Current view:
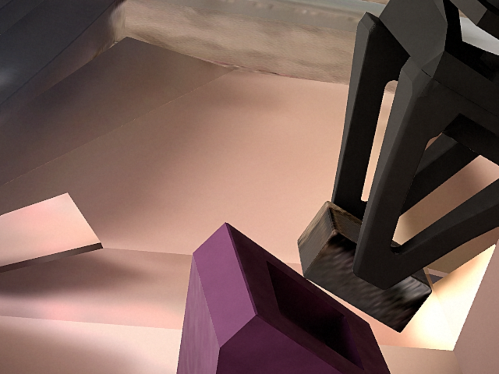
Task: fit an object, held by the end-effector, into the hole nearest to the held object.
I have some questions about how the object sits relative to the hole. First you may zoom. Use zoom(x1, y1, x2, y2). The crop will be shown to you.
zoom(240, 164, 450, 374)
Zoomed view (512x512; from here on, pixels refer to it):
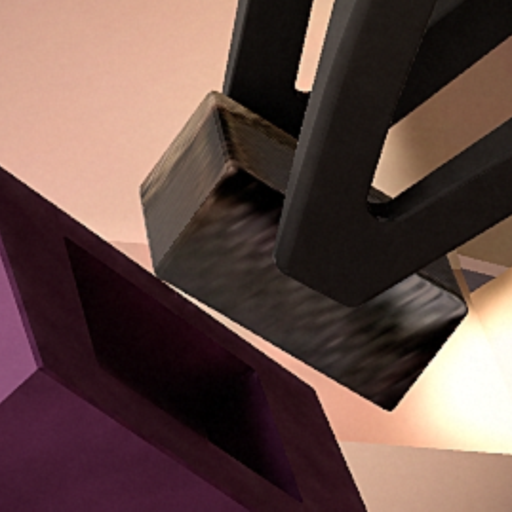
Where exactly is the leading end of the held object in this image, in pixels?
(259, 301)
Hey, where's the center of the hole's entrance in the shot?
(181, 368)
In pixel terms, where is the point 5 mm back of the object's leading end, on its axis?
(279, 275)
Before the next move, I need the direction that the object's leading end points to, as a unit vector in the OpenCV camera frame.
[-0.57, 0.78, 0.27]
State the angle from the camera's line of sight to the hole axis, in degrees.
72
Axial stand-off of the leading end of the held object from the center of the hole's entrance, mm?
16.1 mm
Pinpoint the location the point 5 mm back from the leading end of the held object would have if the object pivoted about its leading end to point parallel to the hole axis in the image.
(284, 279)
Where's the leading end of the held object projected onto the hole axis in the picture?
(259, 299)
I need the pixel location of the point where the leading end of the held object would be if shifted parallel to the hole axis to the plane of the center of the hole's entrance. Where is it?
(181, 371)
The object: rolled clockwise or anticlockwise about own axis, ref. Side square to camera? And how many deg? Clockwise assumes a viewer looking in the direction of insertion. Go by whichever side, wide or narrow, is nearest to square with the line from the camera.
25° anticlockwise
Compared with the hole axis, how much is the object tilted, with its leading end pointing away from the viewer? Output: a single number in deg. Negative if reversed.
1
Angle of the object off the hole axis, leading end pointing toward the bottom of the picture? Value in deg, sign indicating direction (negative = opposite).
10
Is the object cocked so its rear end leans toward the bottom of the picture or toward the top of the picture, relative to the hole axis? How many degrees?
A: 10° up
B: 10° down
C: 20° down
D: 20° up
A
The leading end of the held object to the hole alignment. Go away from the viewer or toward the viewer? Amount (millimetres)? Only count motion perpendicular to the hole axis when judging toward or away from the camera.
0.8 mm away
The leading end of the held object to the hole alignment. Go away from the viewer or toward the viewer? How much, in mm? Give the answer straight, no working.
0.8 mm away
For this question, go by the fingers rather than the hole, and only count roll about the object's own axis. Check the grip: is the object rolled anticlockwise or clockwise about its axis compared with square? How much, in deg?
0°
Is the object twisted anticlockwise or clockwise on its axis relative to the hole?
Clockwise
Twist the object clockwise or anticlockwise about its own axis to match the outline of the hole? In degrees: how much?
11° anticlockwise
